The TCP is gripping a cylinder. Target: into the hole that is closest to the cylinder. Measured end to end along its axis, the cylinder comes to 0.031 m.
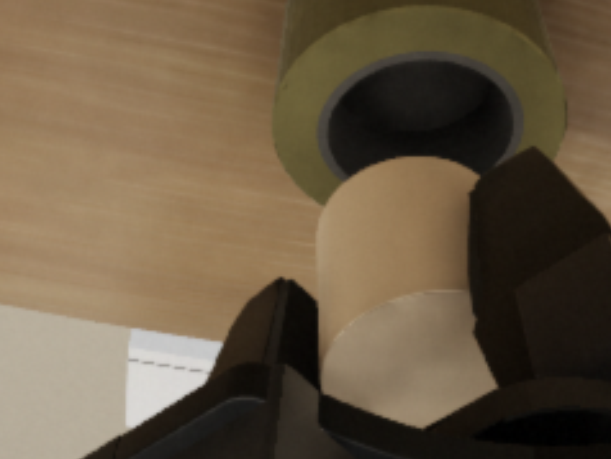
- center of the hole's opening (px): (420, 133)
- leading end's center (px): (409, 232)
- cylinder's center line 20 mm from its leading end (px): (423, 319)
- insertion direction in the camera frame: [-0.07, -0.72, 0.69]
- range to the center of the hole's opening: 14.5 cm
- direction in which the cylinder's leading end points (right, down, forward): [-0.12, -0.57, 0.82]
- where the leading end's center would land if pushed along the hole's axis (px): (403, 134)
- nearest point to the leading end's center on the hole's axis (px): (428, 231)
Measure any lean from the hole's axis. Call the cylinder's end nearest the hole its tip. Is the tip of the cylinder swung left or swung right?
It's swung left.
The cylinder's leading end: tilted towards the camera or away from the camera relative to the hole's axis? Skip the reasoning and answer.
away
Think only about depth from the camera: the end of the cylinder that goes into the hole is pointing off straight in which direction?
Away from the camera
